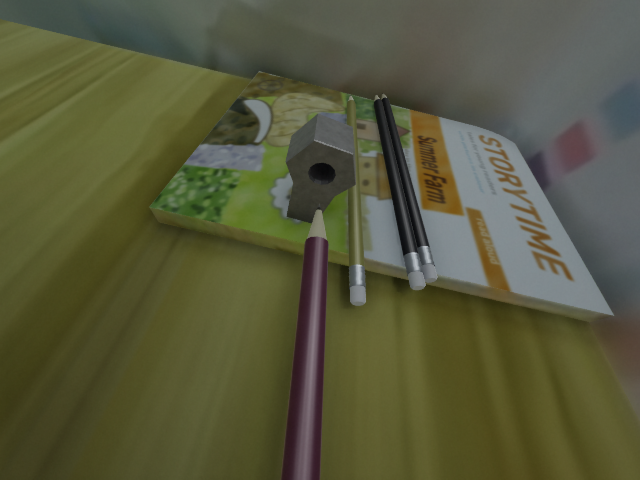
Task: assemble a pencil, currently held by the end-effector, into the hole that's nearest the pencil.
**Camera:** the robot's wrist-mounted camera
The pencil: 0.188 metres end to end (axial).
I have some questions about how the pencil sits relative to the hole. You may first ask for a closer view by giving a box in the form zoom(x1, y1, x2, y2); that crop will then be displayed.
zoom(220, 130, 420, 330)
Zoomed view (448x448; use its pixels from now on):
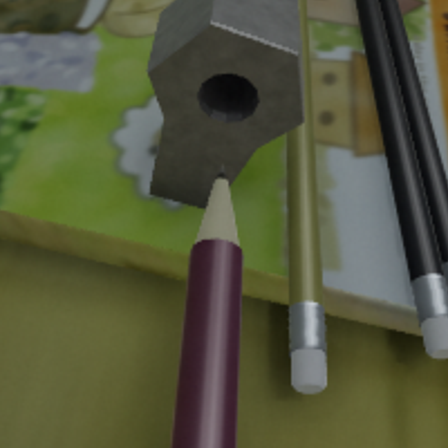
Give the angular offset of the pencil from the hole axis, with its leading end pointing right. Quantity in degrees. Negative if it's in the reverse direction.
-1
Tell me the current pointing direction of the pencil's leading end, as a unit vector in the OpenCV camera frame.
[0.05, -0.83, 0.56]
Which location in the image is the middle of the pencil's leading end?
(222, 163)
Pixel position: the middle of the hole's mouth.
(228, 99)
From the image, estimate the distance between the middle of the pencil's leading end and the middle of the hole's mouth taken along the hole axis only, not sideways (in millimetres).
19.6 mm
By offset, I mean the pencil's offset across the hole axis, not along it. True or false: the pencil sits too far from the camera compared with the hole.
False
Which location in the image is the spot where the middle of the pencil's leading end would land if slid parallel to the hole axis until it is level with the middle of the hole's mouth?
(230, 82)
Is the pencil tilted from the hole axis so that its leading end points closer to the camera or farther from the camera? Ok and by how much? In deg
Closer, 1 degree
